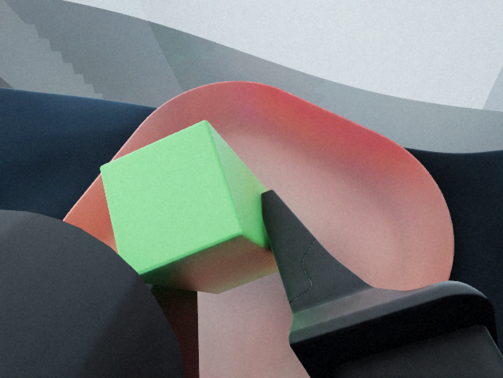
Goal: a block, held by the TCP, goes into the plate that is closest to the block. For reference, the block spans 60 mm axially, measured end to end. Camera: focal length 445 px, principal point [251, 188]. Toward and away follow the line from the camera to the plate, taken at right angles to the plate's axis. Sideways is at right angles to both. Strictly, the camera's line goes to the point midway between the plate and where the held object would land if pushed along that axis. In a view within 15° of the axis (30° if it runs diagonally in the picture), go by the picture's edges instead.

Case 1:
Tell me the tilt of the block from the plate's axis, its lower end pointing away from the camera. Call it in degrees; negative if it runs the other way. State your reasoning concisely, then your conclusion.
Lower end at [242, 241]
50 mm back along its center line: [183, 207]
If it were straight, that would be at [217, 177]
The difference has a component of 12.9 px nearer to the camera
At about 3.67 px/mm, that's 12.9 / 3.67 = 3.5 mm
Its top leans asin(3.5 / 50) = 4° that way, so its lower end points further from the camera
Answer: 4
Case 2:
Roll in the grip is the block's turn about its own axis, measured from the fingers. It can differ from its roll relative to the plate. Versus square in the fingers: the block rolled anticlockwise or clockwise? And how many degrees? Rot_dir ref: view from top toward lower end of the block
anticlockwise, 2°
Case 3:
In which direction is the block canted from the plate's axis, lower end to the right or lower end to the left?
right
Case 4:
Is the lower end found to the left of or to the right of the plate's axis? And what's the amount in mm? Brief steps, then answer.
Lower end at [242, 241], plate at [241, 246]
Gap along the axis ≈ 7.5 mm
Pushed straight in, it lands at [244, 247]
Its miss has a component of 2.9 px to the right
Scale that way ≈ 2.77 px/mm
Offset = 2.9 / 2.77 = 1.0 mm
Answer: right, 1.0 mm
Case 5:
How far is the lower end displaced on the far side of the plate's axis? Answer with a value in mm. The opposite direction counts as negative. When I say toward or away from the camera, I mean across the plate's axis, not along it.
-0.7
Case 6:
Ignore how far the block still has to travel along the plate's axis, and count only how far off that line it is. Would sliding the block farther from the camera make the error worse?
No
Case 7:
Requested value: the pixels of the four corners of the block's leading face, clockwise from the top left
[194, 218], [267, 188], [294, 265], [216, 295]
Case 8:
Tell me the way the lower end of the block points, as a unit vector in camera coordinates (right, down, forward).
[0.27, 0.27, 0.93]
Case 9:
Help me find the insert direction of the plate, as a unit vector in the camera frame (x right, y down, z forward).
[0.10, 0.41, 0.90]
